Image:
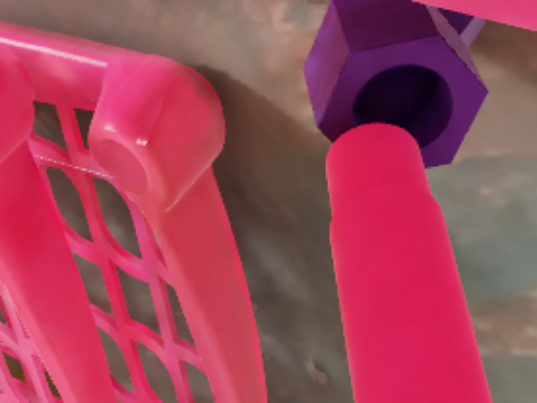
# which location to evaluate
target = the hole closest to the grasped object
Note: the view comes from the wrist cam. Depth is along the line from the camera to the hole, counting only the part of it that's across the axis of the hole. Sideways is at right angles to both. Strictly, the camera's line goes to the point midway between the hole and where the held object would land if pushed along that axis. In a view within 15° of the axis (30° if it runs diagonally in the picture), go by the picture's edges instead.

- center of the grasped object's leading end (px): (372, 158)
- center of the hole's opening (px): (402, 110)
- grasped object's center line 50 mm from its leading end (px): (402, 309)
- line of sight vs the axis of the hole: 30.6°
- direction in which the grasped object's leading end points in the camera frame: [0.00, -0.70, 0.71]
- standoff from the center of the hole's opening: 4.0 mm
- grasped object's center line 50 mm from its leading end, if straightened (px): (409, 282)
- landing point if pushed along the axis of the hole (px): (369, 150)

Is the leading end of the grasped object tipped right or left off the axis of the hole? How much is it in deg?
right, 3.7°

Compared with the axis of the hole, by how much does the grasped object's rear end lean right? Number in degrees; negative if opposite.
-3.7

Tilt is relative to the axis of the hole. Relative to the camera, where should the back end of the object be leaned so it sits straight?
Toward the camera

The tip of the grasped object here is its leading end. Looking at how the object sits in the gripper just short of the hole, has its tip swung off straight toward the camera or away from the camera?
Its tip has swung 7.9° toward the camera.

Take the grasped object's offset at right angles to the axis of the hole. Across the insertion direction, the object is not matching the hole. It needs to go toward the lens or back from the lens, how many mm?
Toward the lens, 7.5 mm.

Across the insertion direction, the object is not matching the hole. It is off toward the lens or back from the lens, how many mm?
Back from the lens, 7.5 mm.
